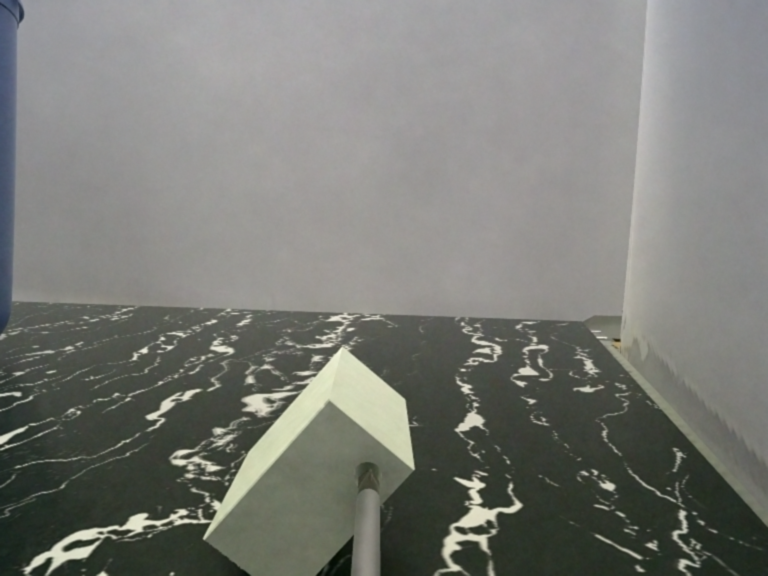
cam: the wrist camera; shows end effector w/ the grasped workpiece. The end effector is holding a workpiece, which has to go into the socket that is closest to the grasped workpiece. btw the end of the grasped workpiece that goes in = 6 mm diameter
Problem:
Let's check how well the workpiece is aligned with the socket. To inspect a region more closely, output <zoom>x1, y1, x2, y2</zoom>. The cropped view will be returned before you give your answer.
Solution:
<zoom>330, 430, 430, 530</zoom>
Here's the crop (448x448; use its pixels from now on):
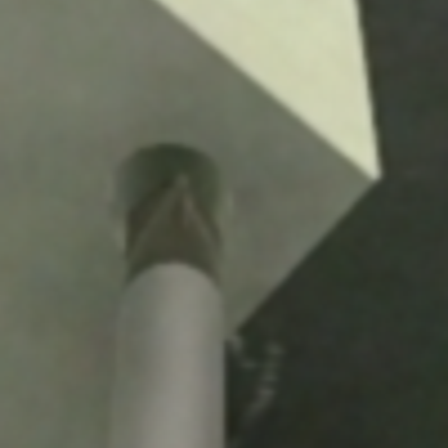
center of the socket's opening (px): (167, 204)
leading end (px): (176, 184)
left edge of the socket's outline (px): (102, 202)
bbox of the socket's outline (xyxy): [102, 143, 232, 265]
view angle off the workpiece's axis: 25.9°
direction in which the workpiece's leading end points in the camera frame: [-0.01, -0.13, 0.99]
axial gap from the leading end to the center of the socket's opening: 1.8 mm
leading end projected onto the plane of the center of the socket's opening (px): (176, 171)
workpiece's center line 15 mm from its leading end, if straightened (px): (171, 306)

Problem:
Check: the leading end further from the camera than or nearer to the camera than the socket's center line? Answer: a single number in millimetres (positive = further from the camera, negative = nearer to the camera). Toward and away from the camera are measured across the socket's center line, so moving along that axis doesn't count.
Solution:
-2.3

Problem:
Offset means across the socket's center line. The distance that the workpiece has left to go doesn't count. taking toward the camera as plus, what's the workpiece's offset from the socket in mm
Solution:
+2.3 mm

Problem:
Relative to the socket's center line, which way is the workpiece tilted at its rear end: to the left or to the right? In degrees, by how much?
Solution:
0.0°

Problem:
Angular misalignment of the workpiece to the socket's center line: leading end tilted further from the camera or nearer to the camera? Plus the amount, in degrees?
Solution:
0.7° further

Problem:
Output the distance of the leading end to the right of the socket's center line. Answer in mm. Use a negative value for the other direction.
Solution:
0.5
